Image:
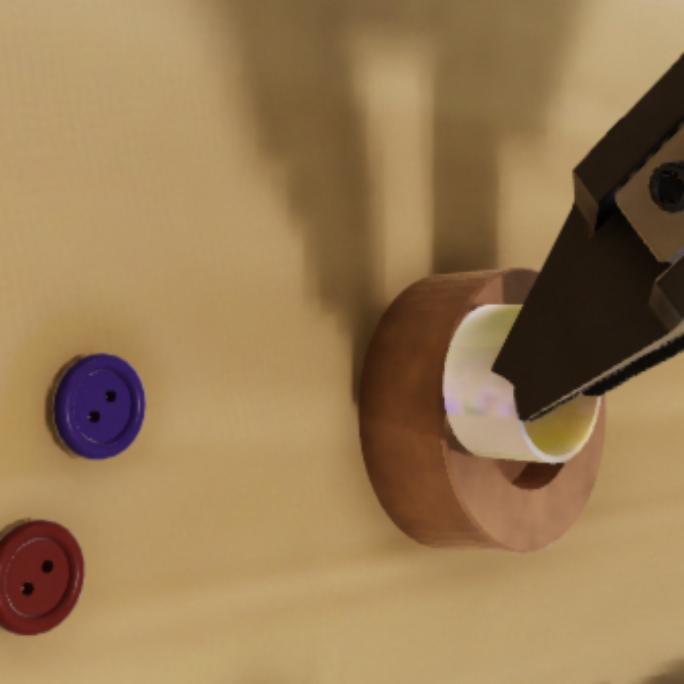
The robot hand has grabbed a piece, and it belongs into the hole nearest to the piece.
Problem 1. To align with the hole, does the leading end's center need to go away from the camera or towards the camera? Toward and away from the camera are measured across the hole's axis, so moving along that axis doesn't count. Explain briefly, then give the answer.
Leading end at (491, 380), hole at (531, 407)
Gap along the axis ≈ 3.4 mm
Pushed straight in, it lands at (470, 380)
Its miss has a component of 60.3 px towards the camera
Scale that way ≈ 4.46 px/mm
Offset = 60.3 / 4.46 = 13.5 mm
Final answer: Away
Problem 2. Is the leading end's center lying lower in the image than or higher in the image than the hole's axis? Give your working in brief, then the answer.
Leading end at (491, 380), hole at (531, 407)
Gap along the axis ≈ 3.4 mm
Pushed straight in, it lands at (470, 380)
Its miss has a component of 28.4 px up in the image
Scale that way ≈ 7.52 px/mm
Offset = 28.4 / 7.52 = 3.8 mm
Final answer: Higher
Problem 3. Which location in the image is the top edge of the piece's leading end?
(493, 304)
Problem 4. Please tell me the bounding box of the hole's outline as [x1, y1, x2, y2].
[481, 326, 576, 490]
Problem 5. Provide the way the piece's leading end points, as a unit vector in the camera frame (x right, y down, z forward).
[-0.81, 0.05, 0.58]
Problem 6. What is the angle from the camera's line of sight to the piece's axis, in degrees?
53 degrees
